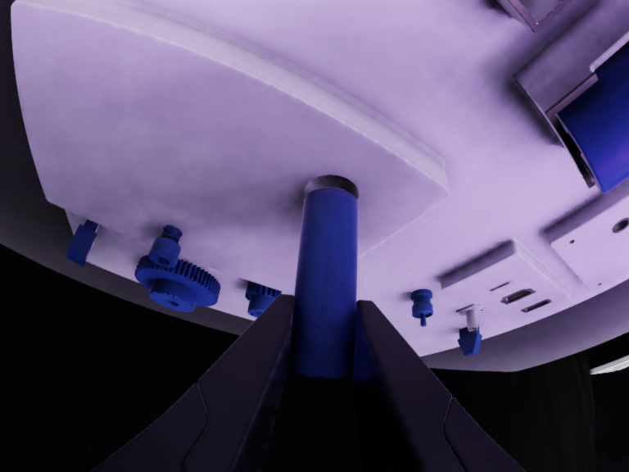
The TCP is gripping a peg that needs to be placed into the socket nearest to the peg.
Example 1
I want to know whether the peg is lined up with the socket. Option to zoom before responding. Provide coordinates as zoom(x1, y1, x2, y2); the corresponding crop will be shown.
zoom(180, 112, 540, 472)
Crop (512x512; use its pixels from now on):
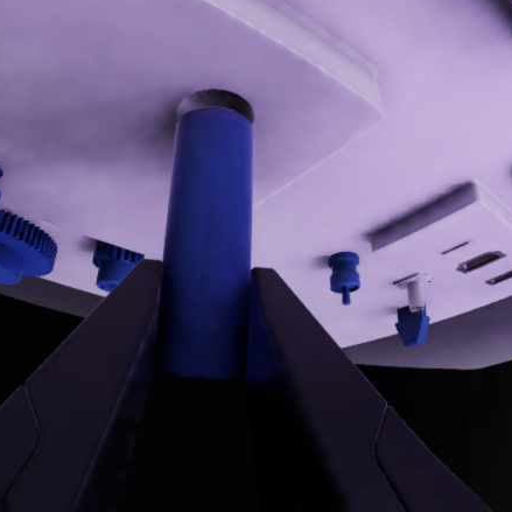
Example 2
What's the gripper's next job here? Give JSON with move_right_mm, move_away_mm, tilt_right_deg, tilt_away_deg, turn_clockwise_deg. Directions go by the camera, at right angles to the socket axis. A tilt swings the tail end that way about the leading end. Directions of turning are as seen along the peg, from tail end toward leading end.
{"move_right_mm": 0.0, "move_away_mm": 2.4, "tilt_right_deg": -1, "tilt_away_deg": -8, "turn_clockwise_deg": 0}
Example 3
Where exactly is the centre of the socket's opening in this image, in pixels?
(215, 117)
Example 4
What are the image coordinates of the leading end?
(214, 127)
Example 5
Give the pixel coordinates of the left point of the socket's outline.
(177, 114)
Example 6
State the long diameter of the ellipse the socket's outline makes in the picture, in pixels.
76
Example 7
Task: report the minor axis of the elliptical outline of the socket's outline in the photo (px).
51
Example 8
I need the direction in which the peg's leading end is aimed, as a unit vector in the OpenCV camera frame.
[0.08, -0.89, 0.44]
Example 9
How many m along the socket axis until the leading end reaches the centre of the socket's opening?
0.0051 m
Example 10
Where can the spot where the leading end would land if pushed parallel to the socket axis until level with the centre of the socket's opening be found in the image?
(216, 109)
